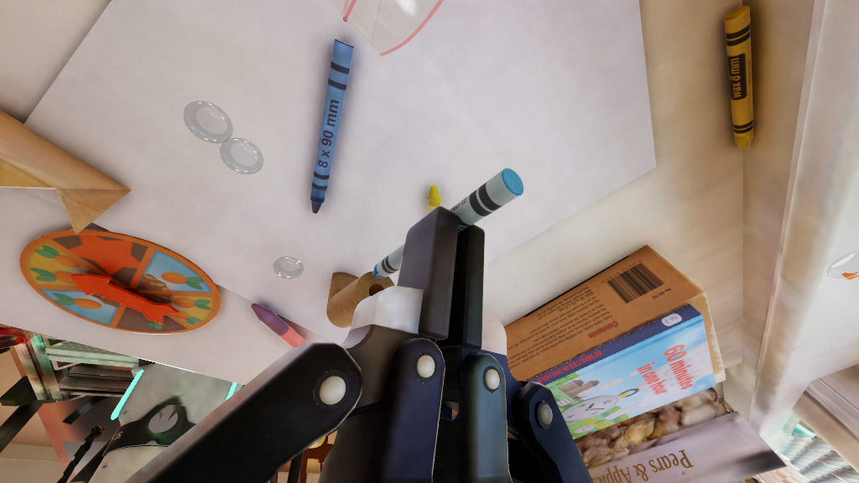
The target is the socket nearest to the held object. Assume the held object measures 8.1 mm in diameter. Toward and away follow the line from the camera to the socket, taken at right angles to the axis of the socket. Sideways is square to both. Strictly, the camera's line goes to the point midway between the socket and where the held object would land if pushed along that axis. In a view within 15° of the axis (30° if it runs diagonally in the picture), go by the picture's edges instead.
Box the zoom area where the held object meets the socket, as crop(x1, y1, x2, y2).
crop(340, 230, 440, 330)
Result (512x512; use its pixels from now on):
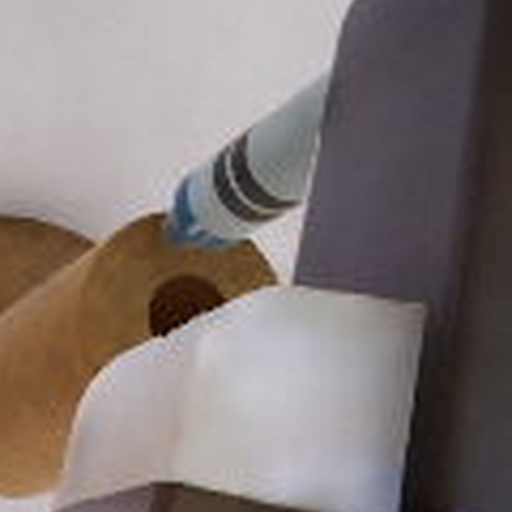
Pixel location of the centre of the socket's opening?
[189, 317]
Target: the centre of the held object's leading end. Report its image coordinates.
[174, 234]
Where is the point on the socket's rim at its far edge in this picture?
[223, 296]
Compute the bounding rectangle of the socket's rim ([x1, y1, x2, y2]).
[148, 274, 230, 361]
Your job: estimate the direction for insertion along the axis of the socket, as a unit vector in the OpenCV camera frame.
[-0.55, 0.36, 0.75]
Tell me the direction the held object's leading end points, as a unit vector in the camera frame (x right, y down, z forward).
[-0.55, 0.36, 0.76]
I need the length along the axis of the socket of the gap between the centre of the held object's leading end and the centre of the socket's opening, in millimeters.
3
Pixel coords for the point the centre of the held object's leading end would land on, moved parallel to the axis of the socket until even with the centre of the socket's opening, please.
[163, 241]
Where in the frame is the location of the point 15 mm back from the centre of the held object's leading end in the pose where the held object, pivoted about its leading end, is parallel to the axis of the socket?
[240, 190]
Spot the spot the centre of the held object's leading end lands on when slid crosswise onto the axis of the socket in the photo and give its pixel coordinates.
[201, 311]
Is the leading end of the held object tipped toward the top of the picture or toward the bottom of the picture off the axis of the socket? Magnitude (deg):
0°
